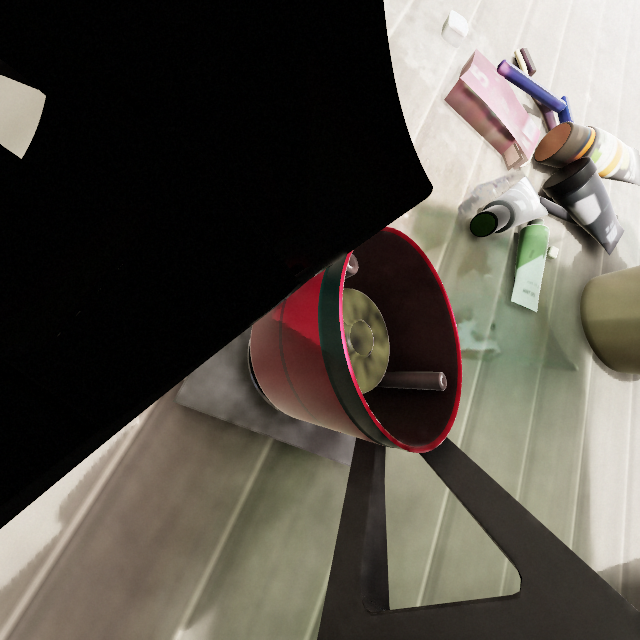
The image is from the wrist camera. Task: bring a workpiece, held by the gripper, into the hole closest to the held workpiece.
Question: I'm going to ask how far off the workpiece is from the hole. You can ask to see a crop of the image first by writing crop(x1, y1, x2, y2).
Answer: crop(210, 170, 500, 460)
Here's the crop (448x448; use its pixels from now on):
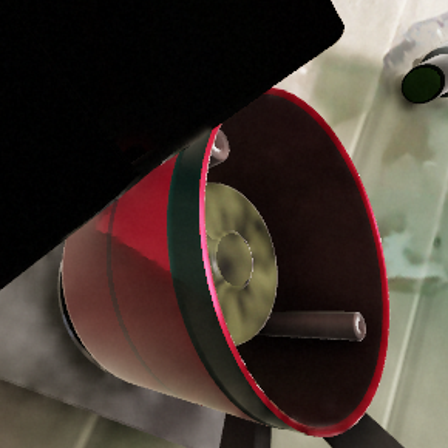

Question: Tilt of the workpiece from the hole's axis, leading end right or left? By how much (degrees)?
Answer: 23° left

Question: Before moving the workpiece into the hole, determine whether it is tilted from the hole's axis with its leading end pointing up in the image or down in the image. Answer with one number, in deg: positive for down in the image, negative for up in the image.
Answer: 4

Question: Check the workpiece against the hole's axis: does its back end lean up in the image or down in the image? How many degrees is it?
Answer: 4° up

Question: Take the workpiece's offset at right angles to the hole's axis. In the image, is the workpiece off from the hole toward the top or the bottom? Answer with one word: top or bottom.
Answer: top

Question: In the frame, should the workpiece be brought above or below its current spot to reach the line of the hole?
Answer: Below
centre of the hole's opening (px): (158, 282)
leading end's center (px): (163, 271)
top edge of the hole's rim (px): (159, 189)
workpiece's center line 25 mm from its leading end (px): (223, 261)
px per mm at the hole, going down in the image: 2.9
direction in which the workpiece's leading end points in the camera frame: [-0.62, 0.19, 0.76]

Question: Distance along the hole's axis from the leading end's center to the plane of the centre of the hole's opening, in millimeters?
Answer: Hard to tell from nearly end-on: about 5 to 17 mm. A side view would settle it.
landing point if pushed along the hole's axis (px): (154, 272)
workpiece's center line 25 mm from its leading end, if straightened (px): (189, 268)
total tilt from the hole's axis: 24°
